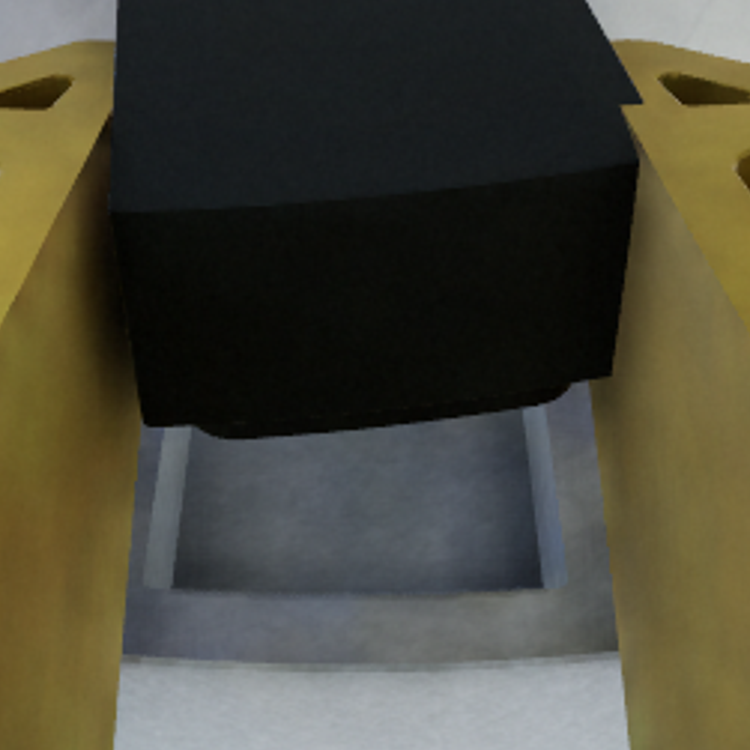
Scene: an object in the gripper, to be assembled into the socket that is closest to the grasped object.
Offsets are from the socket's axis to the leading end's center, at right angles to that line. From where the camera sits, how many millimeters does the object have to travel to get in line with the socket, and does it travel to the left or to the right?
0.7 mm, to the left

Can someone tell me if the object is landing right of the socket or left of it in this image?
It's landing right of it.

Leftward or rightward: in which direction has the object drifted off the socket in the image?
Rightward

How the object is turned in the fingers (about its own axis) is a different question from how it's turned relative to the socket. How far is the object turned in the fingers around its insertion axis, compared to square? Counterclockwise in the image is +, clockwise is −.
8°

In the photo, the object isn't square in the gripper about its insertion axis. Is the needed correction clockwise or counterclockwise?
Clockwise

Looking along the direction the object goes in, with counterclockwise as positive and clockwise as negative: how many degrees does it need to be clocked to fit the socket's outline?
-8°

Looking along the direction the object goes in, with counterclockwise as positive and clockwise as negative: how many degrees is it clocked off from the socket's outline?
8°

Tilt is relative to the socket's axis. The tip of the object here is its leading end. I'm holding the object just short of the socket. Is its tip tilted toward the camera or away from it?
Toward the camera.

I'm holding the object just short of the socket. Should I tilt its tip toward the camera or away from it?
Away from the camera.

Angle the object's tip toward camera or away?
away

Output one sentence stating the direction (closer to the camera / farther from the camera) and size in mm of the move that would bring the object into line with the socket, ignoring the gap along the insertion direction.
Move it 1.9 mm farther from the camera.

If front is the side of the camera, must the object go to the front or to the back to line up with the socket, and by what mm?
To the back, 1.9 mm.
